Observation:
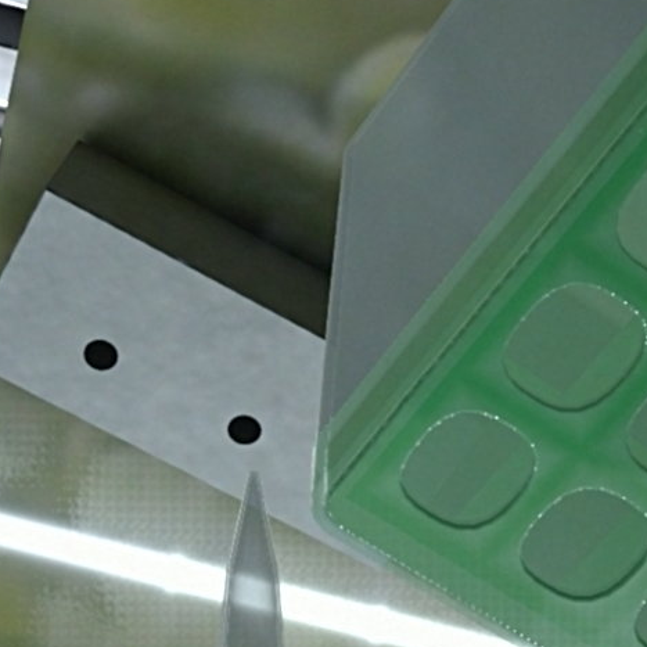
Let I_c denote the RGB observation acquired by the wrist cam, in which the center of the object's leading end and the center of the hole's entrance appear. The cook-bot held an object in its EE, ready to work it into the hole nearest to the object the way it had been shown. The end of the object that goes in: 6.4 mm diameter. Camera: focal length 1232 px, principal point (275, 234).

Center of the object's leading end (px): (253, 475)
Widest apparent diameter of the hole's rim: 35 px
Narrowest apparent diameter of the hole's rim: 30 px
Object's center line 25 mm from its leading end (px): (252, 541)
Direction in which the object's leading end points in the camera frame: [-0.01, -0.24, 0.97]
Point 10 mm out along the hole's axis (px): (240, 456)
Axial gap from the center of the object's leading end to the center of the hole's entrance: 25.9 mm
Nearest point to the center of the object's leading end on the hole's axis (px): (232, 502)
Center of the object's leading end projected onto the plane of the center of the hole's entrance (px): (263, 404)
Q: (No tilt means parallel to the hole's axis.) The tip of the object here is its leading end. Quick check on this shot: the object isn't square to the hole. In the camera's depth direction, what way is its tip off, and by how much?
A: Away from the camera, 9°
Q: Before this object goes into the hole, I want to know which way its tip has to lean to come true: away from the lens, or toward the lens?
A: Toward the lens
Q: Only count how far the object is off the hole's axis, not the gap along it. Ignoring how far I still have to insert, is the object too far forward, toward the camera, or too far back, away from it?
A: It's too far forward.
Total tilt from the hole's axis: 9°
